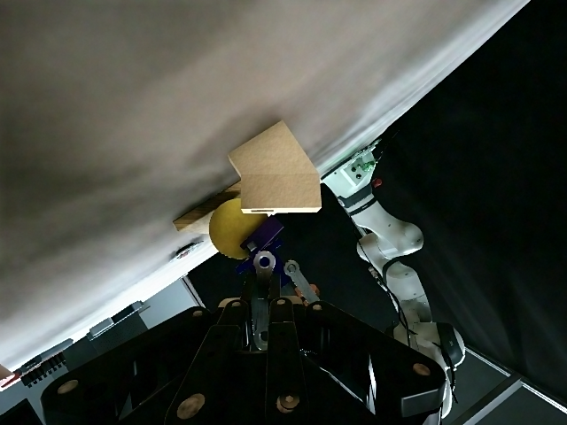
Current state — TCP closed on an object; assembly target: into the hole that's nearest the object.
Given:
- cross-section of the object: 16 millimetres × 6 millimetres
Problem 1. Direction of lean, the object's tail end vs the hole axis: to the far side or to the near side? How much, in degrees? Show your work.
If it were straight, the object would be seen about 86° from end-on
It's seen about 88° from end-on
Its tail end leans 88 - 86 = 2° to the far side, so its leading end points to the near side
Final answer: 2° to the far side
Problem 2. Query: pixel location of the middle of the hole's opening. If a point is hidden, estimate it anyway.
[262, 211]
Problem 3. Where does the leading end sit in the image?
[264, 251]
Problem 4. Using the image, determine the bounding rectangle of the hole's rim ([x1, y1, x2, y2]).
[250, 209, 273, 212]
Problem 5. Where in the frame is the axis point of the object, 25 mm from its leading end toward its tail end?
[264, 285]
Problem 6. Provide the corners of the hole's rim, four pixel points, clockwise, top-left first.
[250, 210], [273, 209], [273, 211], [251, 212]
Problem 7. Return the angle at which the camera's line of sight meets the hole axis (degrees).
76
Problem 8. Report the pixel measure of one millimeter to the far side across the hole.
0.3
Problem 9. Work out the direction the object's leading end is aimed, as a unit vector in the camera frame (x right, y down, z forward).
[-0.03, -0.98, 0.20]
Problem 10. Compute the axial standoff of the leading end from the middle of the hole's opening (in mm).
30.3
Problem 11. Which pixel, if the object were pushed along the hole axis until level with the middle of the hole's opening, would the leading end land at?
[264, 212]
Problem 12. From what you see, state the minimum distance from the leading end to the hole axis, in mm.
4.0
